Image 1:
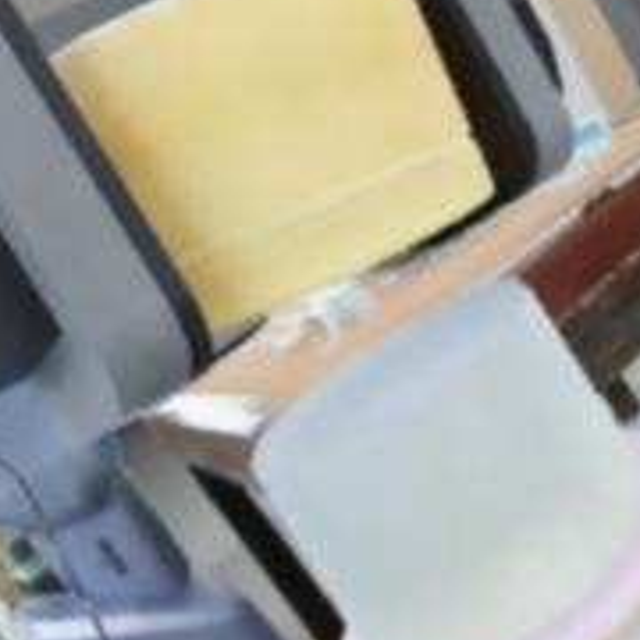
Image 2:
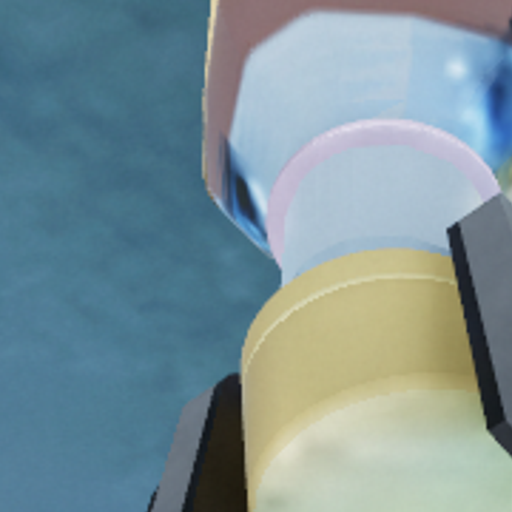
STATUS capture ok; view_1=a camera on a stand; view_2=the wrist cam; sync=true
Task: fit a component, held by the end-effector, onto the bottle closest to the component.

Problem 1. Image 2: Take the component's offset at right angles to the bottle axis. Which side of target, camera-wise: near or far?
Near.
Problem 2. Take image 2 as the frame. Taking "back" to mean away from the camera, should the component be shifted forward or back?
back
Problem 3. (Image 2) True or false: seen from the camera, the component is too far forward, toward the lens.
True
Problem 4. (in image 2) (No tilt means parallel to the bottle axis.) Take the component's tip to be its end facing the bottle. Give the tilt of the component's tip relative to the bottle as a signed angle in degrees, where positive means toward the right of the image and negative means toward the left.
-8°
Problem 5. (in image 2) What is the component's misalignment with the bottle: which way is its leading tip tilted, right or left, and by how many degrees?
Left, 8 degrees
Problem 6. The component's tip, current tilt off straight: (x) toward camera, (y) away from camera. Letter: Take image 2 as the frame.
y
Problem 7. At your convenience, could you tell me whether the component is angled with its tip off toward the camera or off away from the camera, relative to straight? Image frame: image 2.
Away
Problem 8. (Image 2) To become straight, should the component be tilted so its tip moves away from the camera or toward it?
It should be tilted so its tip moves toward the camera.
